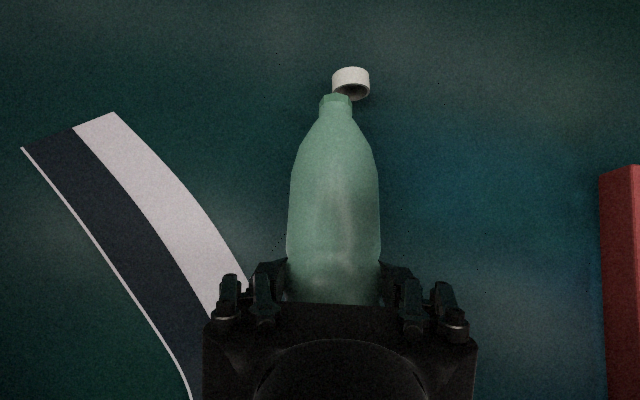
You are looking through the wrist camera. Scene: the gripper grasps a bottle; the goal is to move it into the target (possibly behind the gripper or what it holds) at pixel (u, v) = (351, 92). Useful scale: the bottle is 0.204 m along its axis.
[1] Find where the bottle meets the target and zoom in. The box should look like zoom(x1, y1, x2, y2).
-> zoom(210, 0, 430, 220)
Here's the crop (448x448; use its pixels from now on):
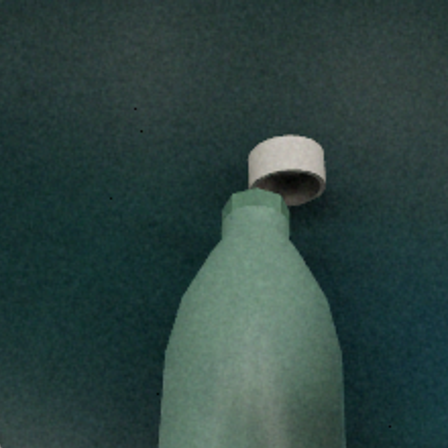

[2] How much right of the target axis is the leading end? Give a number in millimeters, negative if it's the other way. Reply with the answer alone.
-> -12.7

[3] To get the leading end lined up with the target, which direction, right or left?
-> Right

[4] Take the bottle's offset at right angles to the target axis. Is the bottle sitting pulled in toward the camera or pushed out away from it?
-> Pulled in toward the camera, 16.0 mm.

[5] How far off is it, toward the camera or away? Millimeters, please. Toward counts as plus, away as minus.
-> +16.0 mm

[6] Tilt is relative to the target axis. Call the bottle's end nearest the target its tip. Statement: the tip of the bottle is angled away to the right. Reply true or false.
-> true

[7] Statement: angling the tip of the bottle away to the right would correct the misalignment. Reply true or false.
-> false

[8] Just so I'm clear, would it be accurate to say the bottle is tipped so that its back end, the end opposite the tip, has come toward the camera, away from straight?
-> Yes

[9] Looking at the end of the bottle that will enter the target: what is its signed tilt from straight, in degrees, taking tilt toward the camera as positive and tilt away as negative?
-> -13°

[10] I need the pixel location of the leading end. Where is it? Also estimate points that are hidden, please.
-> (255, 210)

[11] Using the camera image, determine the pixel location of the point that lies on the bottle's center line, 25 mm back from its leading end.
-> (254, 266)

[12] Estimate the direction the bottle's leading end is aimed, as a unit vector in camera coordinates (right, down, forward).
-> [0.03, -0.91, 0.41]

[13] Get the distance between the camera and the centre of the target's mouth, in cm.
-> 30.9 cm

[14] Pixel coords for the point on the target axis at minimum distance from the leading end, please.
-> (289, 226)

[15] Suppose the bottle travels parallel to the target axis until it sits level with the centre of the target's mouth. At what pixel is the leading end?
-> (254, 171)
